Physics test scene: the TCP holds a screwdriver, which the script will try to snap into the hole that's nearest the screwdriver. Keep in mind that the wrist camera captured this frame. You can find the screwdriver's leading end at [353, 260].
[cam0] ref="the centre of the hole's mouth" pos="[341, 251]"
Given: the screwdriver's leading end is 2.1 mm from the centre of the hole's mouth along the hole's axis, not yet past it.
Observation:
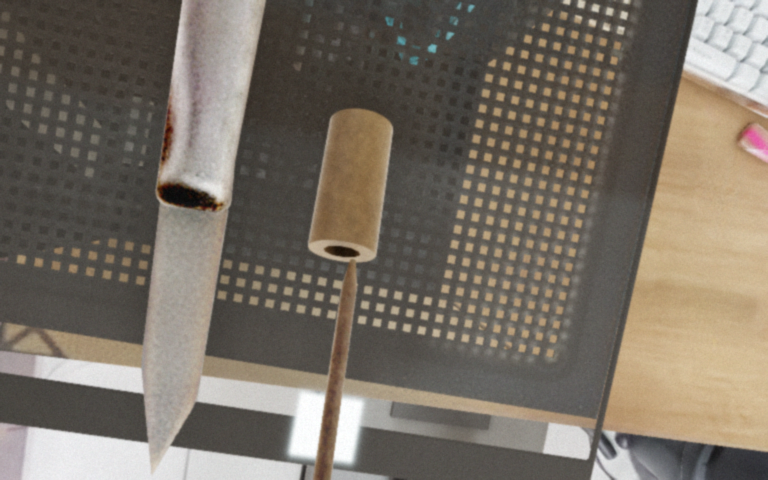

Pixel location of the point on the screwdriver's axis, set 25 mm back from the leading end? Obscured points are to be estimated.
[339, 349]
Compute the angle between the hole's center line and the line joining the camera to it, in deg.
73
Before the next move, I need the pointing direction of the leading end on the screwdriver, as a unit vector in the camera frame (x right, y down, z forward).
[0.11, -0.89, 0.44]
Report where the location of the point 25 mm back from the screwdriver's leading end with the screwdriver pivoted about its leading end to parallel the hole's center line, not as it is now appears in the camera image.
[339, 351]
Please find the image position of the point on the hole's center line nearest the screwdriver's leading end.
[340, 259]
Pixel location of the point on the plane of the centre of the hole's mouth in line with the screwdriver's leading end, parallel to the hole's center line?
[354, 252]
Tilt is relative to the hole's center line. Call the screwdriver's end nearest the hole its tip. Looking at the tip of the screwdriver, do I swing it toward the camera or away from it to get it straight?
Toward
